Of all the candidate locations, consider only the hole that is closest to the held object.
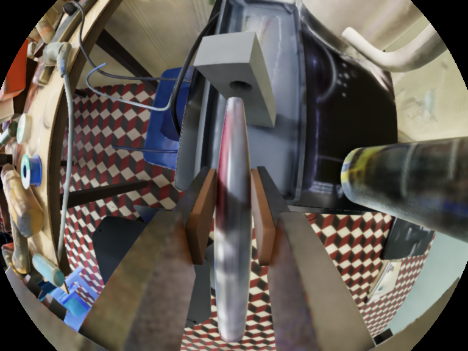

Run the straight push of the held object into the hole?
No. Swing the held object's tail end 9 degrees left and 3 degrees farther from the camera, pivoting on its leading end. Move the held object 1 mm right and 3 mm closer to the camera. Then slide it straight in.
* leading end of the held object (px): (235, 100)
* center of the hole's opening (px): (240, 86)
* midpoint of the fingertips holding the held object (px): (233, 181)
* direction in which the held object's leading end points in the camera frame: [0.01, -1.00, -0.02]
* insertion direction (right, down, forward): [0.18, -0.98, -0.06]
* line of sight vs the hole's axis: 64 degrees
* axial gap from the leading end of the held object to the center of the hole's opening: 7 mm
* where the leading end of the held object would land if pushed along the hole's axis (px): (237, 88)
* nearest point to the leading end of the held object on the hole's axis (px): (238, 98)
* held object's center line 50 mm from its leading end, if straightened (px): (216, 197)
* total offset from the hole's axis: 3 mm
